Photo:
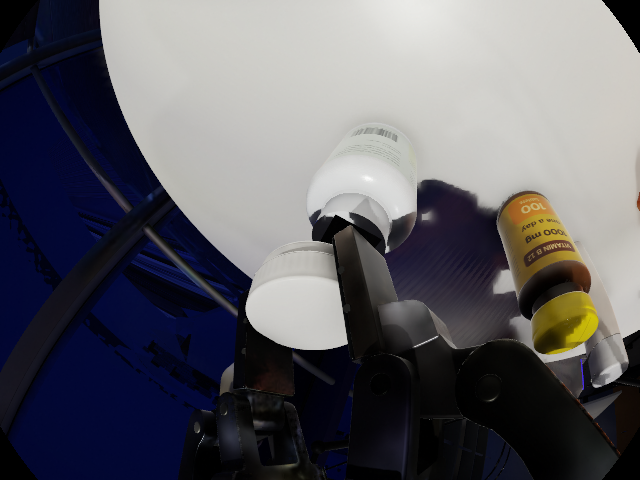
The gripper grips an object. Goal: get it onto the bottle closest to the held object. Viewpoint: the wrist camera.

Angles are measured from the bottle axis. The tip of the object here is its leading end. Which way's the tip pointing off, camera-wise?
Away from the camera.
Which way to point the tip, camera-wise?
Toward the camera.
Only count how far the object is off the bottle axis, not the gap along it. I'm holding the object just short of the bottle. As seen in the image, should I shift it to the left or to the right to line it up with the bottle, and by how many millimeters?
To the right, 7.3 mm
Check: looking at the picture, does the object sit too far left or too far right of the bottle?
Too far left
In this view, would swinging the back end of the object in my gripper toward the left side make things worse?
No
